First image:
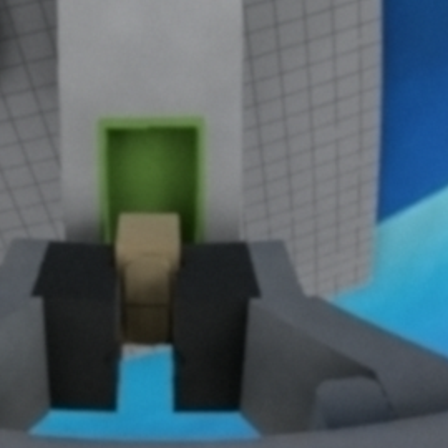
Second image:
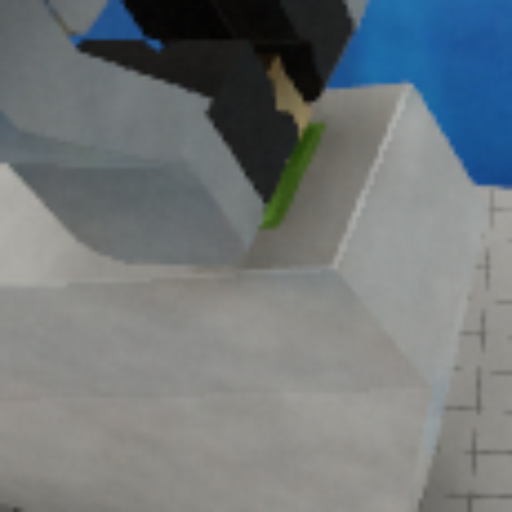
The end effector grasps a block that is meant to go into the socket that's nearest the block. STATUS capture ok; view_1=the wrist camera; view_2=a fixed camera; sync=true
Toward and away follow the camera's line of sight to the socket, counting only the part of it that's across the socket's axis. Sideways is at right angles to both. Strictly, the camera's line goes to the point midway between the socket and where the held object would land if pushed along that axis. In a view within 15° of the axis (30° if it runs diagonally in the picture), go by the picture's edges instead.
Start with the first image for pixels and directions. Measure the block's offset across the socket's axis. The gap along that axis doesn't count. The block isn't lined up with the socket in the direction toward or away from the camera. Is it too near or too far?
Too far
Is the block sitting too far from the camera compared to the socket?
Yes
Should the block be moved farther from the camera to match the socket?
No
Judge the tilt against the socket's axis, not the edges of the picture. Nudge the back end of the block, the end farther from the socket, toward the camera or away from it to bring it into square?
Toward the camera
